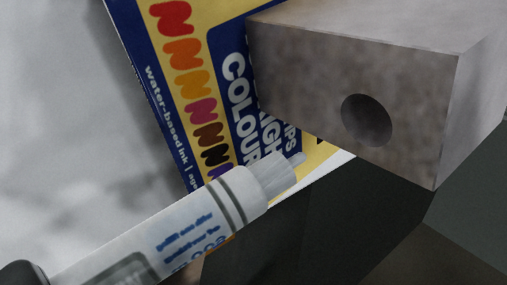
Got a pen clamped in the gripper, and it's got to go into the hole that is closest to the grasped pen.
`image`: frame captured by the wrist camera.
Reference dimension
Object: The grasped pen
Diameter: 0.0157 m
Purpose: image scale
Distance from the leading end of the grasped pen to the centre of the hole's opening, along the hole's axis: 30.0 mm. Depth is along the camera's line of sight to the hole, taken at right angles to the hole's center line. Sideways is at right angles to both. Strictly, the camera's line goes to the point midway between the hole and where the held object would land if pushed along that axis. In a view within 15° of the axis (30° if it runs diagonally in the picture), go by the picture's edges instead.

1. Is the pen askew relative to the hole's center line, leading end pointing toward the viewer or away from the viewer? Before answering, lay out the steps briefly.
If it were straight, the pen would be seen about 58° from end-on
It's seen about 67° from end-on
Its back end leans 67 - 58 = 9° away from the viewer, so its leading end points toward the viewer
=> Toward
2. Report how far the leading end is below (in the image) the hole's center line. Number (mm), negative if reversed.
-2.5
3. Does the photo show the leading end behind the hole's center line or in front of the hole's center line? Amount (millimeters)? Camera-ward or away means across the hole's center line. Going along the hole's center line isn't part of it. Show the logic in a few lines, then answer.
Leading end at (305, 154), hole at (364, 121)
Gap along the axis ≈ 30.0 mm
Pushed straight in, it lands at (365, 111)
Its miss has a component of 6.4 px toward the viewer
Scale that way ≈ 2.07 px/mm
Offset = 6.4 / 2.07 = 3.1 mm
=> 3.1 mm in front
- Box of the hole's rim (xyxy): [340, 93, 392, 147]
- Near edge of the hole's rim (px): (384, 107)
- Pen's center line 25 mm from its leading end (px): (236, 197)
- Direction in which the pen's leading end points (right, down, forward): [0.83, -0.48, 0.28]
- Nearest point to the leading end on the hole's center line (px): (306, 164)
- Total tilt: 9°
